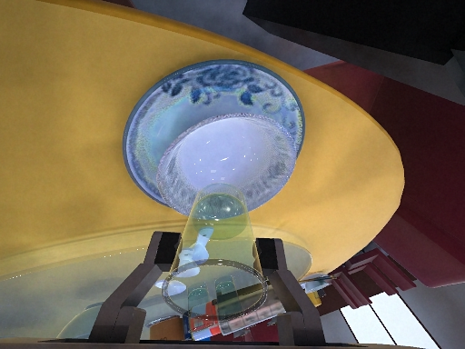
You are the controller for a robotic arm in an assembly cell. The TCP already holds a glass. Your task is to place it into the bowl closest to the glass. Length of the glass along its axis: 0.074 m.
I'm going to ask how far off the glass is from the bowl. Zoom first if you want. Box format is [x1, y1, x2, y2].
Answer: [100, 59, 390, 349]
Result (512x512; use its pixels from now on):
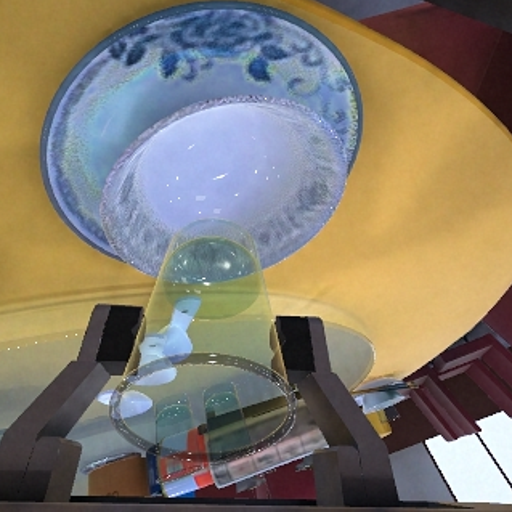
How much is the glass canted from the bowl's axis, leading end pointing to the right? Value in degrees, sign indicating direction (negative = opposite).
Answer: 10
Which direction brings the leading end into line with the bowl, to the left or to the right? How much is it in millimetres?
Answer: right, 14.7 mm
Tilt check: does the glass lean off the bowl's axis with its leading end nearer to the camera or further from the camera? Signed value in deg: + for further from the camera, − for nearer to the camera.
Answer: 18
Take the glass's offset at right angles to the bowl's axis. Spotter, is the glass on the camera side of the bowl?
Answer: No
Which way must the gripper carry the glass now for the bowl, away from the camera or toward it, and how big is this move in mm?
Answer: Toward the camera, 13.5 mm.
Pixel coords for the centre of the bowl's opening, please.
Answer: (234, 213)
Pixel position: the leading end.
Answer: (213, 252)
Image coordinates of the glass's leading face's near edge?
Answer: (203, 216)
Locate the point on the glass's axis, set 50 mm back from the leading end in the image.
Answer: (208, 344)
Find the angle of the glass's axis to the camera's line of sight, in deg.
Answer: 38°
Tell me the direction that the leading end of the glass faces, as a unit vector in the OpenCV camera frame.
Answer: [-0.02, -0.49, 0.87]
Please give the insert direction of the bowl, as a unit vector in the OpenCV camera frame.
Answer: [-0.26, -0.69, 0.68]
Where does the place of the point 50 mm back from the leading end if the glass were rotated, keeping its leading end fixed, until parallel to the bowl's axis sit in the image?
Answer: (242, 359)
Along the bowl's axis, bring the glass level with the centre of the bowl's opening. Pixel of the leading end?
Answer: (210, 240)
